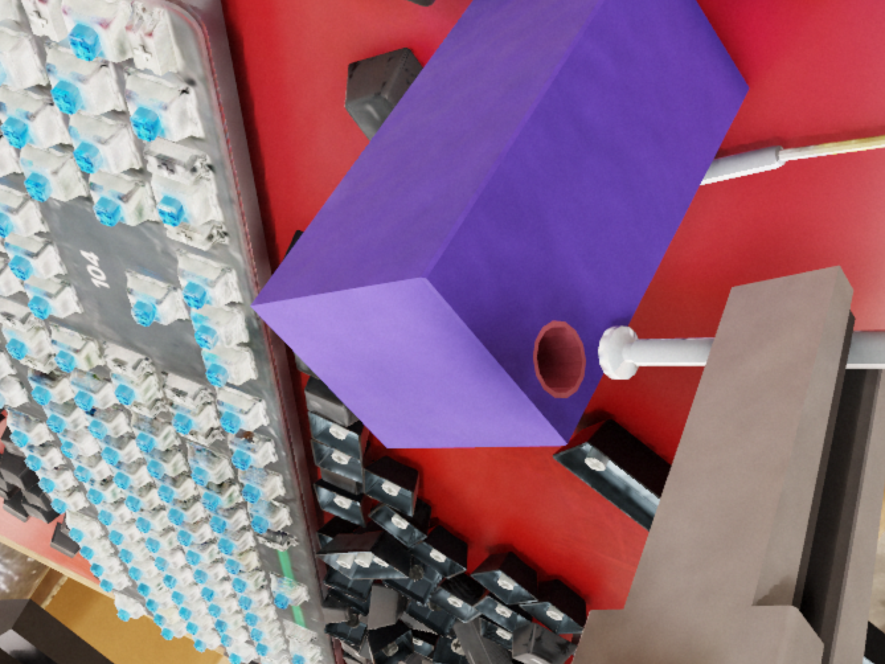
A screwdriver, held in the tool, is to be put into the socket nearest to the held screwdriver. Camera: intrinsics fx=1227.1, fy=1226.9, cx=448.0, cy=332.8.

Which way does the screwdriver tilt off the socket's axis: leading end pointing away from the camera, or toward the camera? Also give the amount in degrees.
0.5° toward
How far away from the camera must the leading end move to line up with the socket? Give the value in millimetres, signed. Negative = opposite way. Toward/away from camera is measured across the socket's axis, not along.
-3.4
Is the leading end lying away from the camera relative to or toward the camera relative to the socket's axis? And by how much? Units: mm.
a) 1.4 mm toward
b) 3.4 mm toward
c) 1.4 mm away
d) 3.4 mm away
d
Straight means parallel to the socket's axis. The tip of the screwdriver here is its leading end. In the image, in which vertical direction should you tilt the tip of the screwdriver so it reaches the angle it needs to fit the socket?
Down
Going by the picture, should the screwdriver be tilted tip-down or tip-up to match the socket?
tip-down
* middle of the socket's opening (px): (560,359)
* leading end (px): (613,352)
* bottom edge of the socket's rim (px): (562,393)
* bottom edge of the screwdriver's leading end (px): (614,379)
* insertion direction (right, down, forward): [-0.68, 0.08, 0.73]
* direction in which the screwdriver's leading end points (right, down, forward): [-0.69, 0.02, 0.72]
